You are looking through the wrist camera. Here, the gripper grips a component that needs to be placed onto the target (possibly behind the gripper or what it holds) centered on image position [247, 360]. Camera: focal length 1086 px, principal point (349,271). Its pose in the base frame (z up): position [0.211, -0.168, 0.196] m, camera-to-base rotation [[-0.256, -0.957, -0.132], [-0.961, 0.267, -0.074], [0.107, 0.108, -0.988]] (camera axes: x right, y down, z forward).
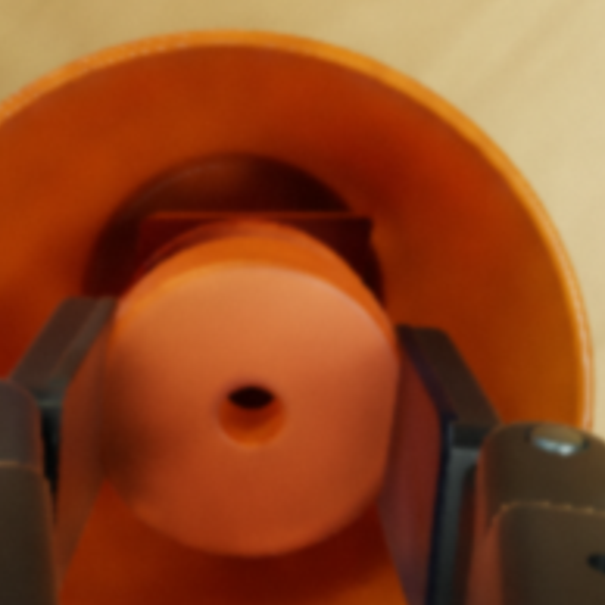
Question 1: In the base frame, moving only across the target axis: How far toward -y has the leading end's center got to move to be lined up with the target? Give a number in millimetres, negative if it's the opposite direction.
-0.2

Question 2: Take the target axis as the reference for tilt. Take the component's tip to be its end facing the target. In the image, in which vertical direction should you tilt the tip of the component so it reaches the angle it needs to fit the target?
Down

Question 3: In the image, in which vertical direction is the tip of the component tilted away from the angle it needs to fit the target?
Up

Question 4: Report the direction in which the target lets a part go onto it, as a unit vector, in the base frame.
[0.00, 0.00, -1.00]

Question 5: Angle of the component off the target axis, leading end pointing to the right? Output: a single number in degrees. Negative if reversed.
1

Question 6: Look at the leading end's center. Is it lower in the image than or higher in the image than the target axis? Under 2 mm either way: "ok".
ok

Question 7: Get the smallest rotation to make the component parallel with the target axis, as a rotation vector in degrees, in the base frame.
[4, 11, 0]
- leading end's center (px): (251,381)
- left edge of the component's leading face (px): (97,383)
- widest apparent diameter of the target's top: 279 px
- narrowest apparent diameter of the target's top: 269 px
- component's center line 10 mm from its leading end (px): (251,416)
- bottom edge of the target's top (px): (249,495)
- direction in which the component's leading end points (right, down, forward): [-0.09, -0.30, 0.95]

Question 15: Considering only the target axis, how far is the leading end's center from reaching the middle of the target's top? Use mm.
Unclear from nearly end-on: roughly 5 to 21 mm. A side view would settle it.
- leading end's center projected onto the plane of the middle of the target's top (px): (249,361)
